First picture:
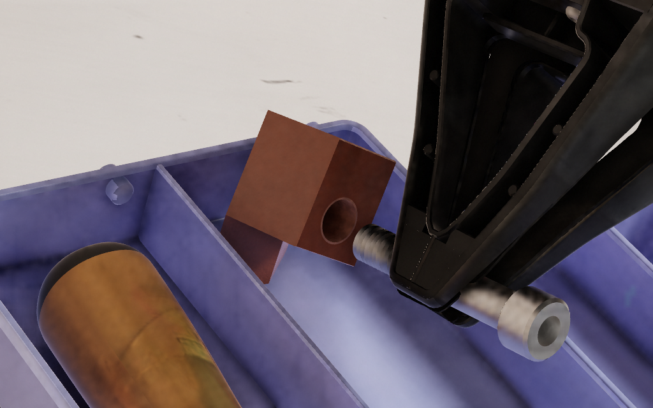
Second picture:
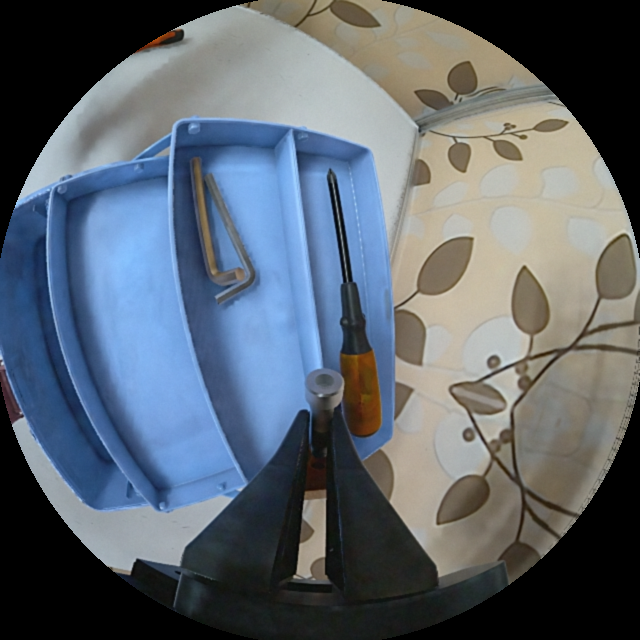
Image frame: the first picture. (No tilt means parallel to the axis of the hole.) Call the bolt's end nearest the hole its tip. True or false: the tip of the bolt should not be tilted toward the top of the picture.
True
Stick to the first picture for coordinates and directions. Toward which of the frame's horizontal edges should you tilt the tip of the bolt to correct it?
Toward the bottom edge
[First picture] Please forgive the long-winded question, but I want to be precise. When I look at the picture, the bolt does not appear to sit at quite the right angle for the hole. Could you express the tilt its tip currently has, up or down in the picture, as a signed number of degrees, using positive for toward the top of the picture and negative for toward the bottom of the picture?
+1.7°
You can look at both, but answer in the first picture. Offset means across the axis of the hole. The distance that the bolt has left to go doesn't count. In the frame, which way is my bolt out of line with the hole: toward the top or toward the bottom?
bottom
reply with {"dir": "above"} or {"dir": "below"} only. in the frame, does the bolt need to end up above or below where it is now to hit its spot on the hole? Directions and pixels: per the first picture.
{"dir": "above"}
